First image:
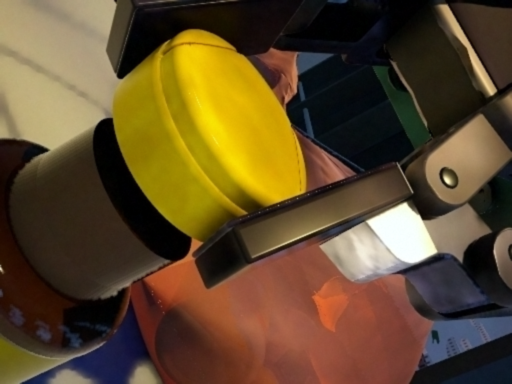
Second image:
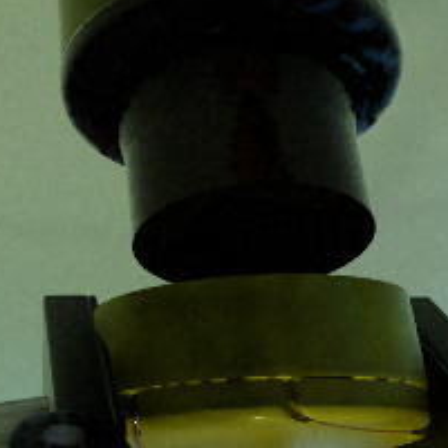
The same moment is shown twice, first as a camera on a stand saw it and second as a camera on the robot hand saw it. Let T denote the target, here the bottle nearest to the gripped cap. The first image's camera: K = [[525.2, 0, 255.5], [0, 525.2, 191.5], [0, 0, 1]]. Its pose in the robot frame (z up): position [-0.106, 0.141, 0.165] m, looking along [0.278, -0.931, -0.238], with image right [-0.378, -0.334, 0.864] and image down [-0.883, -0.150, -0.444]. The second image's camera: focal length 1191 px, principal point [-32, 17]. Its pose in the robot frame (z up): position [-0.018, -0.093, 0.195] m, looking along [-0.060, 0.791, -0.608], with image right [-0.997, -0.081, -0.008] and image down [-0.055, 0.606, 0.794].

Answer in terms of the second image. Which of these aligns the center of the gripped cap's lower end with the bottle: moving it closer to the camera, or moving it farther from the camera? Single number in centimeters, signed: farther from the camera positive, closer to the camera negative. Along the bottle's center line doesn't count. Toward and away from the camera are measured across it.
0.25
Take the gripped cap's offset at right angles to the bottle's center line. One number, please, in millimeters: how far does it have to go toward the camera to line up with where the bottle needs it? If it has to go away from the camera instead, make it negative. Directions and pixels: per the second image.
-2.5 mm
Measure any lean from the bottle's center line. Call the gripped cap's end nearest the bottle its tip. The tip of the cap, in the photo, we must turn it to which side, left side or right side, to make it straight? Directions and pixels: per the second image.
left
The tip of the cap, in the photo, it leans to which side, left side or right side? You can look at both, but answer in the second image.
right
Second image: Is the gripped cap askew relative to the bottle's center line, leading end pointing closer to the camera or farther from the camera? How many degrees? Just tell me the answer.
13 deg closer
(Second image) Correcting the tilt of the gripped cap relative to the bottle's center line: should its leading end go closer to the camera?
no
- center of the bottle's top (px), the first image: [147, 188]
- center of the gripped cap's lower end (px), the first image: [189, 155]
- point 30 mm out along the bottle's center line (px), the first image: [276, 117]
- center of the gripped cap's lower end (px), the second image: [247, 308]
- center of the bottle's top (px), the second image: [252, 241]
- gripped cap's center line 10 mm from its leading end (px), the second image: [256, 389]
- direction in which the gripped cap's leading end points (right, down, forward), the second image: [-0.01, -0.91, 0.42]
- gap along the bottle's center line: 1.05 cm
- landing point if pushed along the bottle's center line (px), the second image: [236, 234]
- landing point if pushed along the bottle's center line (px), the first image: [147, 178]
